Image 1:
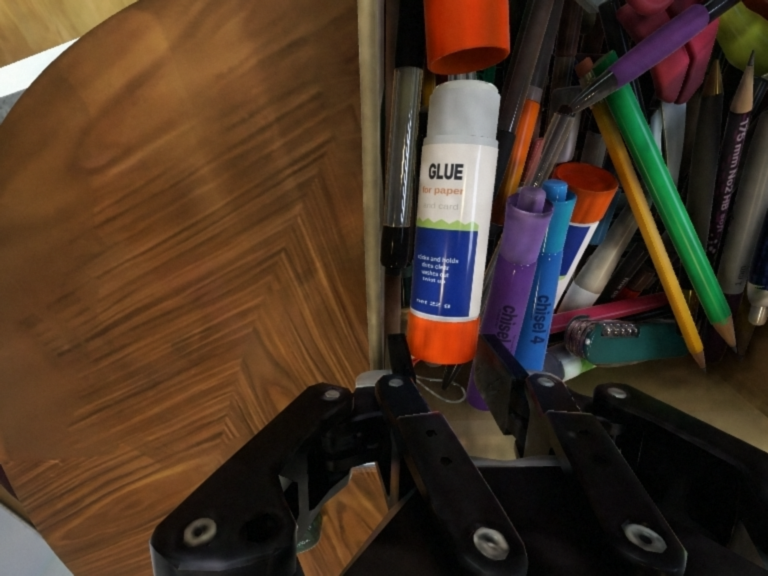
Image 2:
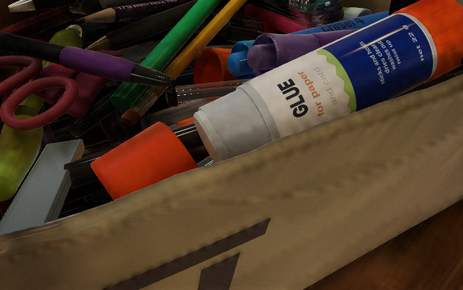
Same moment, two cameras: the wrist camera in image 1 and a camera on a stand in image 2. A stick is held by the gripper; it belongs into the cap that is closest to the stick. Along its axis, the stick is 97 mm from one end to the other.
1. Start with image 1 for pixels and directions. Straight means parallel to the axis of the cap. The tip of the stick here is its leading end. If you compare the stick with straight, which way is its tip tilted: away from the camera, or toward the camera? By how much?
Away from the camera, 3 degrees

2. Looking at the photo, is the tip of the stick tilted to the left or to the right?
To the right.

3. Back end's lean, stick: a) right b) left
b
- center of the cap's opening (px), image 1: (468, 61)
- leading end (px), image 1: (465, 88)
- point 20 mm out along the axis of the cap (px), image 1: (471, 123)
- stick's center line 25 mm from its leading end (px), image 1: (459, 163)
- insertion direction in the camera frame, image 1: [-0.11, -0.98, -0.19]
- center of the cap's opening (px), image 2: (183, 157)
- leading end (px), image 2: (207, 145)
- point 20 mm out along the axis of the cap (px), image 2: (232, 123)
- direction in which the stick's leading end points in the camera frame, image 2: [-0.87, 0.46, -0.16]
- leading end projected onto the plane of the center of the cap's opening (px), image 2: (185, 160)
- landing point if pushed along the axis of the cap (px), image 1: (463, 62)

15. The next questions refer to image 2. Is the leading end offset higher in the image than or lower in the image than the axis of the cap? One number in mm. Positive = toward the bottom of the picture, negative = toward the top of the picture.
1.3

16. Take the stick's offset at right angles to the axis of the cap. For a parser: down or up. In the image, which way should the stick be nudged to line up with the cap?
up
